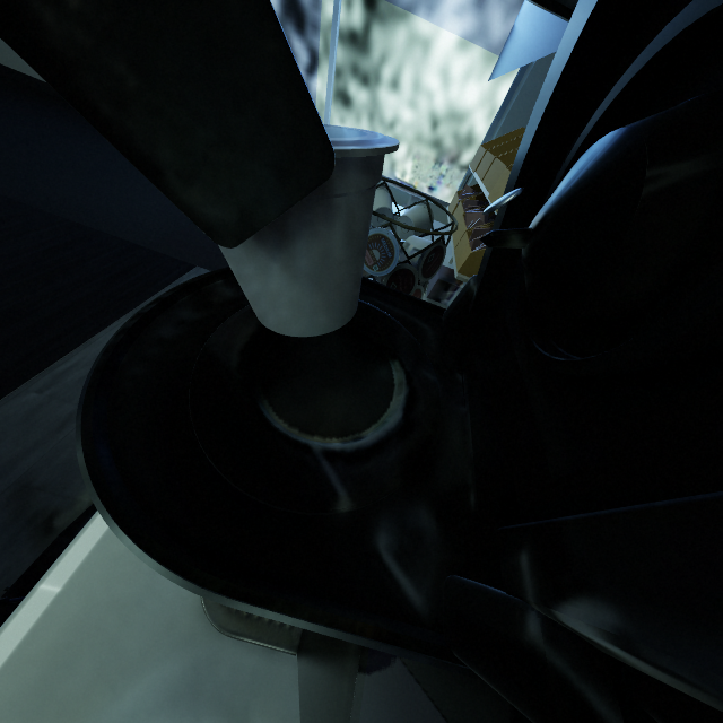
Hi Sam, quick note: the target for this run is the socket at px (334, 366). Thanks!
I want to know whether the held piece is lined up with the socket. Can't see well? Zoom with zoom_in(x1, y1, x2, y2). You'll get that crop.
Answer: zoom_in(150, 210, 520, 580)
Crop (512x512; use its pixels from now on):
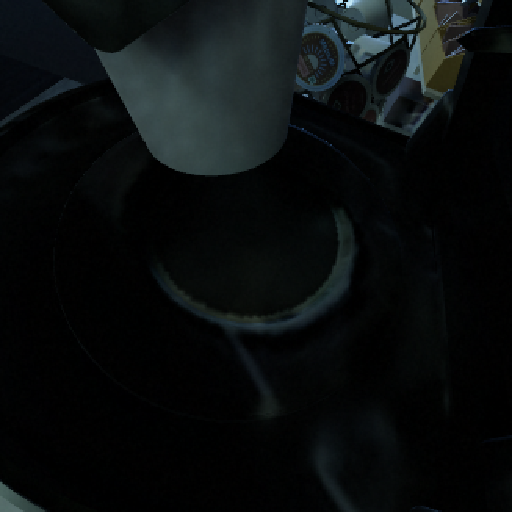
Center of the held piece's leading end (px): (219, 130)
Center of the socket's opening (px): (255, 216)
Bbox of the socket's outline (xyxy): [136, 141, 353, 328]
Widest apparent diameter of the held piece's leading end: 141 px
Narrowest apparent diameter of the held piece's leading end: 83 px
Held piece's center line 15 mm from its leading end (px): (210, 75)
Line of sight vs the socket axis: 34.9°
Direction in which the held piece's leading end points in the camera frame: [-0.06, 0.63, 0.77]
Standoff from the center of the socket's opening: 7 mm
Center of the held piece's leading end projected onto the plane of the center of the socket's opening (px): (217, 149)
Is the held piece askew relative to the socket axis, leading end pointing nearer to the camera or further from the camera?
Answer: Nearer
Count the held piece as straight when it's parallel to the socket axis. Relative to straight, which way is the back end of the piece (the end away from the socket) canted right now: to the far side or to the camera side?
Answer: Far side
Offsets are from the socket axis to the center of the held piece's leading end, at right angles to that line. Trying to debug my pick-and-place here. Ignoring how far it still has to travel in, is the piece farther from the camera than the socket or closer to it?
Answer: Farther
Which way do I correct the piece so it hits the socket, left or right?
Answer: right
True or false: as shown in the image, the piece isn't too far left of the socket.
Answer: False
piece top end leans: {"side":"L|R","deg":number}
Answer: {"side":"L","deg":11.7}
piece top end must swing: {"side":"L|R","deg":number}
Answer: {"side":"R","deg":11.7}
